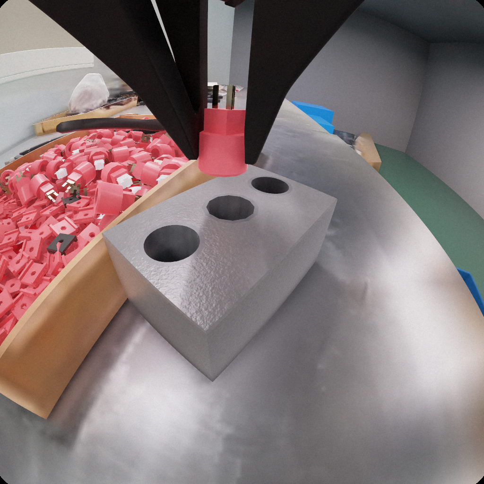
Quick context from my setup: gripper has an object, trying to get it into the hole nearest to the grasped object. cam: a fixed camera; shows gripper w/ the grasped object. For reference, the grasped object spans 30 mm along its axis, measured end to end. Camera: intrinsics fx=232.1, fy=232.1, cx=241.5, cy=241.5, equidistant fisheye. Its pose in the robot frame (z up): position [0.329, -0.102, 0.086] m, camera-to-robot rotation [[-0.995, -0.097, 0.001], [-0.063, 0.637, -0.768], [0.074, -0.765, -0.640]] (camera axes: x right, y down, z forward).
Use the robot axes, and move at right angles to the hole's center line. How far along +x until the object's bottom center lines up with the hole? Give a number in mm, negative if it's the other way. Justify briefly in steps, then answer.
Move right ≈ 3.5 mm, along [-1.00, -0.10, 0.00]
Move to the far side ≈ -2.0 mm, along [0.10, -1.00, 0.00]
x: 3.5 × -1.0 + -2.0 × 0.1 = -3.7 mm
So: -3.7
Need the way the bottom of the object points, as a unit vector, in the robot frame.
[-0.01, 0.08, -1.00]
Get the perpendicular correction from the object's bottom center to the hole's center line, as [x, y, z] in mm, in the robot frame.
[-3.6, 1.6, 0.0]
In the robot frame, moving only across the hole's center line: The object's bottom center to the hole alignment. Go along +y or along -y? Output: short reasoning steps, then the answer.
Move right ≈ 3.5 mm, along [-1.00, -0.10, 0.00]
Move to the far side ≈ -2.0 mm, along [0.10, -1.00, 0.00]
y: 3.5 × -0.1 + -2.0 × -1.0 = 1.6 mm
So: +y
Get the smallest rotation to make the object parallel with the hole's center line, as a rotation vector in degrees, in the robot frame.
[-5, 0, 0]
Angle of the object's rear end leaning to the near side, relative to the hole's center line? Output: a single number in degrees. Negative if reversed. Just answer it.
-5
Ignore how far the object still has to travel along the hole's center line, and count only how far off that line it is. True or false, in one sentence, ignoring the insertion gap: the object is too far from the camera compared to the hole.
True, it is too far from the camera.
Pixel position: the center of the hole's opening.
(230, 206)
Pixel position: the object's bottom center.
(222, 169)
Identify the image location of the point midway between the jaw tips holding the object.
(224, 151)
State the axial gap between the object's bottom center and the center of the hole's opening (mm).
14.1
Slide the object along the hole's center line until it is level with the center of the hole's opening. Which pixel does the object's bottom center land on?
(221, 203)
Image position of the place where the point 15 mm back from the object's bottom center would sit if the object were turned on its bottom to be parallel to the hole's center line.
(224, 128)
